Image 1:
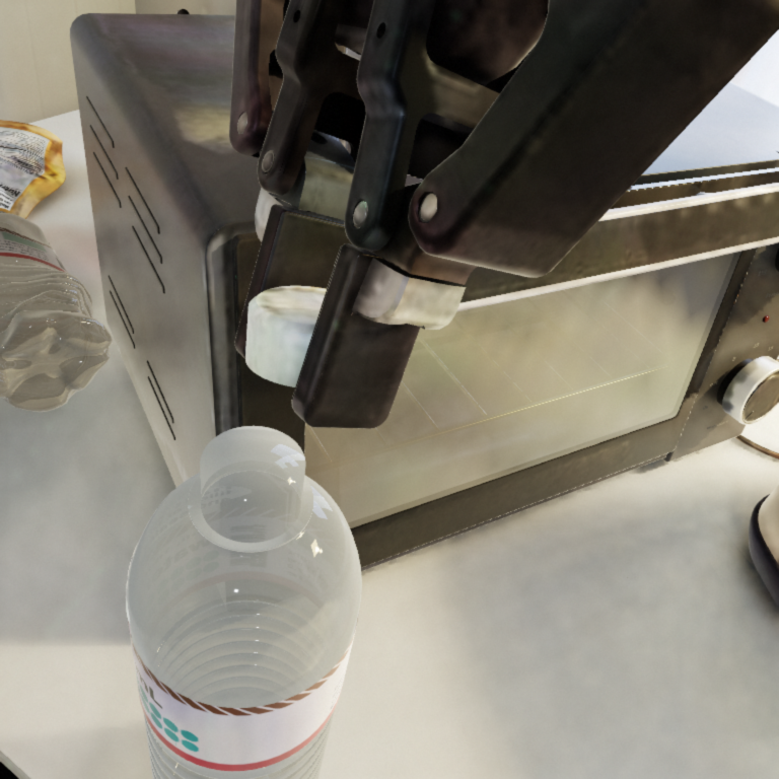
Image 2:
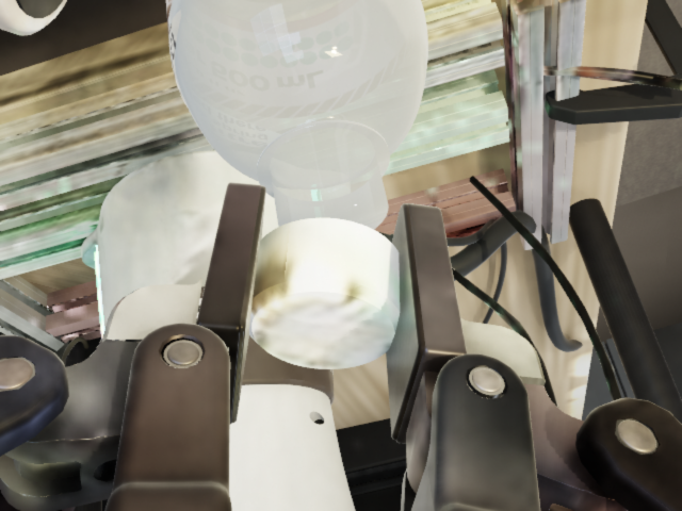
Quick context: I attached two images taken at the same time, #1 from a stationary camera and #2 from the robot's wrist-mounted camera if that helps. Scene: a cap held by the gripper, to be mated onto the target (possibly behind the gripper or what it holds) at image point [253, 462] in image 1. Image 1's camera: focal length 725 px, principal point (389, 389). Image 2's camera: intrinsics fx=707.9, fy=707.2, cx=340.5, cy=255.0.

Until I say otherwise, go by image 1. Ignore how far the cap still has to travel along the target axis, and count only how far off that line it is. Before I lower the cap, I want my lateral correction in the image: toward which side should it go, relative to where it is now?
The left.

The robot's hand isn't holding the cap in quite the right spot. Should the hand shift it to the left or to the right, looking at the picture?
It should shift it to the left.

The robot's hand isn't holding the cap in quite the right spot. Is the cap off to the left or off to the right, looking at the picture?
It's off to the right.

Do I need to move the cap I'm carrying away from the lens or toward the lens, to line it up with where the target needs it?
I need to move it toward the lens.

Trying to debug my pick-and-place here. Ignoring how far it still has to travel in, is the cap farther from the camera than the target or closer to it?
Farther

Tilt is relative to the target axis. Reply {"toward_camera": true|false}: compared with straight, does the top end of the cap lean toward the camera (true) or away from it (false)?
{"toward_camera": false}

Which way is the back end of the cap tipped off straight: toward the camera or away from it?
The back end is tipped away from the camera.
